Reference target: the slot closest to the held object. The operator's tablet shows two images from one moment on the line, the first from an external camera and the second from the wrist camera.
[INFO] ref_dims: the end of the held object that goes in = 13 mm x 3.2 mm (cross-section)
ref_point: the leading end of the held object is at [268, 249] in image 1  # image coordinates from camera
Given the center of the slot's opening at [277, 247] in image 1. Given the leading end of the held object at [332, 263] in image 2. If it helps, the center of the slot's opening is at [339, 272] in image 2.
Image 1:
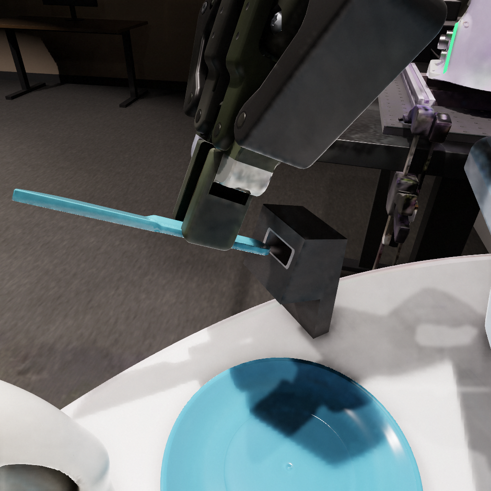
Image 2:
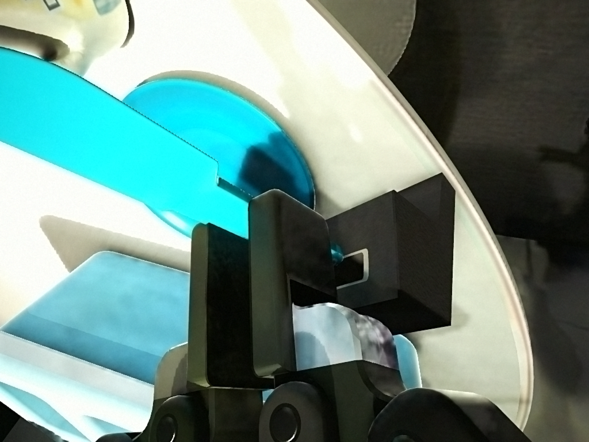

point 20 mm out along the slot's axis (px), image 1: [242, 248]
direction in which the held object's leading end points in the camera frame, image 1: [0.85, 0.19, 0.50]
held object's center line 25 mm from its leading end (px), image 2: [281, 237]
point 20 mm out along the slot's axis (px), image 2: [292, 248]
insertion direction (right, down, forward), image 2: [0.72, 0.41, 0.56]
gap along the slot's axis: 4.5 mm
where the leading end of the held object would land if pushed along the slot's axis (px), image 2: [342, 268]
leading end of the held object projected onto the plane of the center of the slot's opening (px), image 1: [275, 248]
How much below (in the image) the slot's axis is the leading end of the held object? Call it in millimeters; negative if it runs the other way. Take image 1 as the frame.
+0.5
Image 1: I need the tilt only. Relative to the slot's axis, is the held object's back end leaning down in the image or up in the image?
up
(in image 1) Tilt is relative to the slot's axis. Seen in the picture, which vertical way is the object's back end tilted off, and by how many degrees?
Up, 12°
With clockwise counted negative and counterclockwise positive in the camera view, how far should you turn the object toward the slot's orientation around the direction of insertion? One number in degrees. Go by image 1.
-7°
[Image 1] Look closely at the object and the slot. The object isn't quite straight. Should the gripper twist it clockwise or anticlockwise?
clockwise
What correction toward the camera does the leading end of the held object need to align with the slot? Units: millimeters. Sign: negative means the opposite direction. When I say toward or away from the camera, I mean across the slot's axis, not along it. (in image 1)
+1.6
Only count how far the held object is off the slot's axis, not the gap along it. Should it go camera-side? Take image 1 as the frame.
Yes.
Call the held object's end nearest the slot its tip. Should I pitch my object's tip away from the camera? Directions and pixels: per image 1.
Yes.
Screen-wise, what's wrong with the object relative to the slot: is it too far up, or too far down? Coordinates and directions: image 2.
It's too far up on the screen.
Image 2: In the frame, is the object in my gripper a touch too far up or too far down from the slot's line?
up
